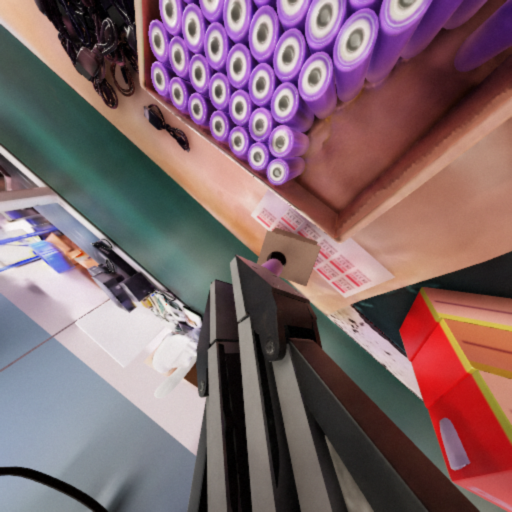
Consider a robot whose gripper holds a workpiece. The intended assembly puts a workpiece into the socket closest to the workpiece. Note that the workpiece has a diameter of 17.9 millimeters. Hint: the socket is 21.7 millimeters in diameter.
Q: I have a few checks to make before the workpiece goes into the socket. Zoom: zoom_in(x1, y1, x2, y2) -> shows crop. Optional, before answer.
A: zoom_in(240, 200, 340, 300)
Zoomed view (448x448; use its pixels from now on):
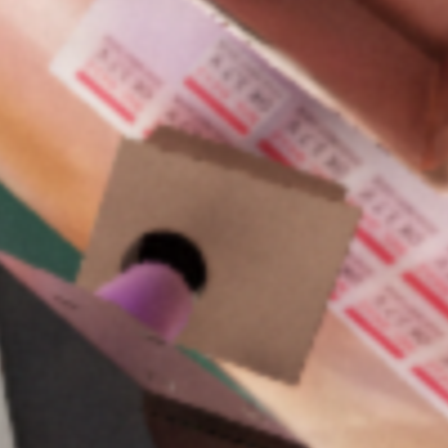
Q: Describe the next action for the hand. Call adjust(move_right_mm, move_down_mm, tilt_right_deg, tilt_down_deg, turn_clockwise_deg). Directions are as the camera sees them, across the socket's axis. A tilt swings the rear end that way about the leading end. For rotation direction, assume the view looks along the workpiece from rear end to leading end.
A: adjust(-0.1, -4.1, 9, -5, 0)
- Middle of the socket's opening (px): (162, 273)
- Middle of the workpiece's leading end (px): (154, 300)
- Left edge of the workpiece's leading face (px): (117, 296)
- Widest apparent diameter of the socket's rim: 89 px
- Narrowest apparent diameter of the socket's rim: 85 px
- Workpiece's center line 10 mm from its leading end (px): (141, 311)
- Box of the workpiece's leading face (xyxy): [117, 261, 193, 337]
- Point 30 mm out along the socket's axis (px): (144, 293)
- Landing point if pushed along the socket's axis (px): (162, 289)
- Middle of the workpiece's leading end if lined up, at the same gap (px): (154, 282)
